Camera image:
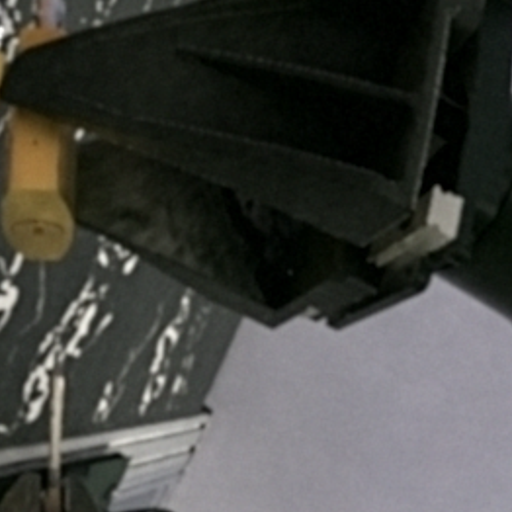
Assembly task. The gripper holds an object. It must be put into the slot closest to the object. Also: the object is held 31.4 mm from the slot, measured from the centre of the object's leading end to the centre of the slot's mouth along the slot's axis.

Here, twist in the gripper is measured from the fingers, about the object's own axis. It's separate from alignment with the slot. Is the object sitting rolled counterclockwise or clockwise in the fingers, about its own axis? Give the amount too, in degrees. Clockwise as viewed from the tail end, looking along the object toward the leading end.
Hard to tell from this view: probably between 32 deg clockwise and 5 deg counterclockwise. A closer look or another angle would help.

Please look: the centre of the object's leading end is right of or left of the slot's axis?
Right

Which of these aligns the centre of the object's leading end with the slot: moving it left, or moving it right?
Left

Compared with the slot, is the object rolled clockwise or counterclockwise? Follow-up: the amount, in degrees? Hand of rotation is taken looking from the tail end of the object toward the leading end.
Unclear from this view: somewhere between 25 deg clockwise and 12 deg counterclockwise. I'd look again from closer, or from another side.

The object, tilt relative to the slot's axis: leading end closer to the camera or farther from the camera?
Closer

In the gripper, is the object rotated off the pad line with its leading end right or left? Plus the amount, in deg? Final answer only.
1 deg right

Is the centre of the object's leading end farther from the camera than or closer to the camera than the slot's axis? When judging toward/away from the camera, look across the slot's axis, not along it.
Closer
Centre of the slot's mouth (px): (37, 230)
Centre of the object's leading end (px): (58, 369)
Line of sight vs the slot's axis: 71 deg
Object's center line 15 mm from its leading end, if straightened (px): (54, 439)
